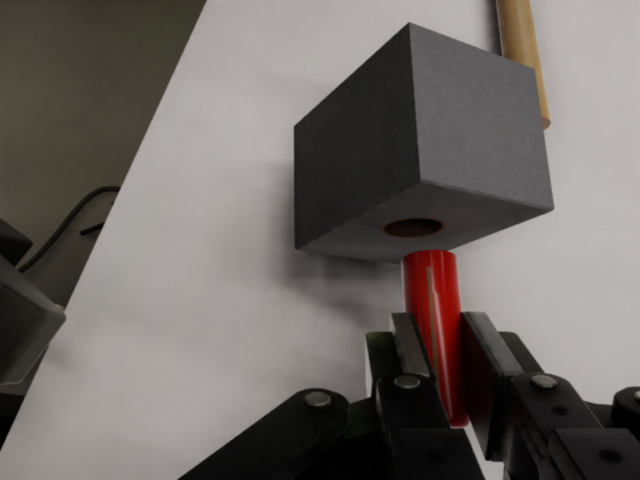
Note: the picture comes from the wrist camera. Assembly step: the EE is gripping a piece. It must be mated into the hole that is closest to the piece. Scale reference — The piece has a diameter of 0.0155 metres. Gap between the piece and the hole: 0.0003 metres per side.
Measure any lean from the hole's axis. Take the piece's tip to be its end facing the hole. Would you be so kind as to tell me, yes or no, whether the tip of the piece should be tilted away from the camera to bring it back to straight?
No
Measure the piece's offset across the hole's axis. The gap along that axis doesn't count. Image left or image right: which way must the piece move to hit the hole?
Image left
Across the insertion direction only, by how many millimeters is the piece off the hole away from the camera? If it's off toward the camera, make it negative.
+7.4 mm
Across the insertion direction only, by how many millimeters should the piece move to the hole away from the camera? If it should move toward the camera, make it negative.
-7.4 mm
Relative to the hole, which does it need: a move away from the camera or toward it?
toward
